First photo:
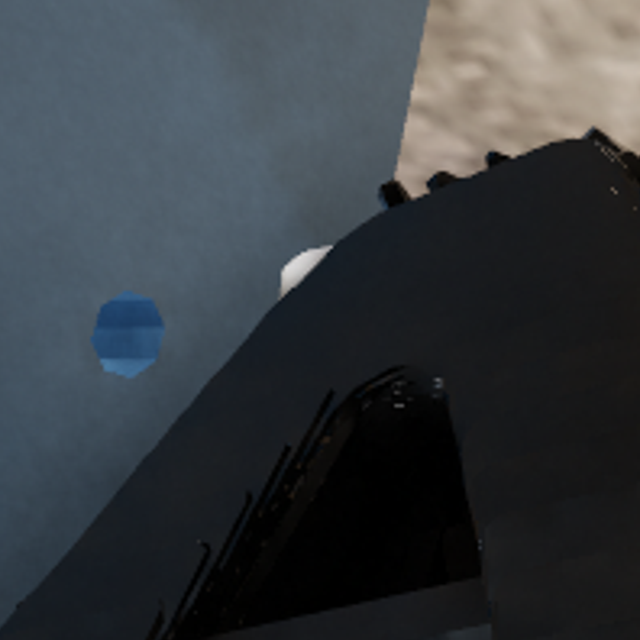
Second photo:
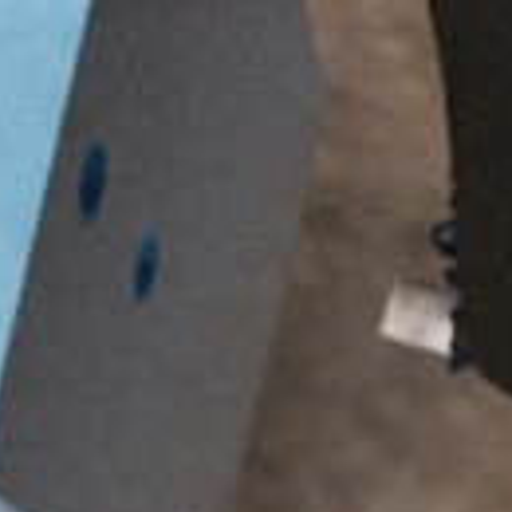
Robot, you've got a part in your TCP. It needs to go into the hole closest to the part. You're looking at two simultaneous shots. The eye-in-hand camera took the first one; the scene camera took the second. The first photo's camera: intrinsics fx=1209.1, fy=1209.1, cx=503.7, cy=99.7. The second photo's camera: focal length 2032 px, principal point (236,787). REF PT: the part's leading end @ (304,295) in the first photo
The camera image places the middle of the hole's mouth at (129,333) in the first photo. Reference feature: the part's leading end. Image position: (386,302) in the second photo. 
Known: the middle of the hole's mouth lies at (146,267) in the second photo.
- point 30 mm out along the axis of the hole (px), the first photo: (503,333)
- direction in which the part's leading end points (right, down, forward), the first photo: [-0.84, 0.23, 0.49]
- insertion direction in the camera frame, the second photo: [-0.96, -0.23, 0.15]
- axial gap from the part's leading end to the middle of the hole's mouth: 16.8 mm
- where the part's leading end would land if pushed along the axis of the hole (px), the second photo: (155,257)
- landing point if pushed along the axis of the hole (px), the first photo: (120,300)
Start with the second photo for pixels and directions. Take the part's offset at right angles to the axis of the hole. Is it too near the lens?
No
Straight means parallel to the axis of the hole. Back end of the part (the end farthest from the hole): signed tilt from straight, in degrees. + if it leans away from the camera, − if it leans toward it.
7°
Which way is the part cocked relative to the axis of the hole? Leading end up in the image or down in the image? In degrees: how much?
5° up
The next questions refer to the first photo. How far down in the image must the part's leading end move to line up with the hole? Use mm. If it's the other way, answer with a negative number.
2.1
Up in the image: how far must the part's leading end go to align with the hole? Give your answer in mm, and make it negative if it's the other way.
-2.1
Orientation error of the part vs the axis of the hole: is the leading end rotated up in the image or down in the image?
down
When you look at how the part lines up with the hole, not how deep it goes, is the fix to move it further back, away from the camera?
Yes
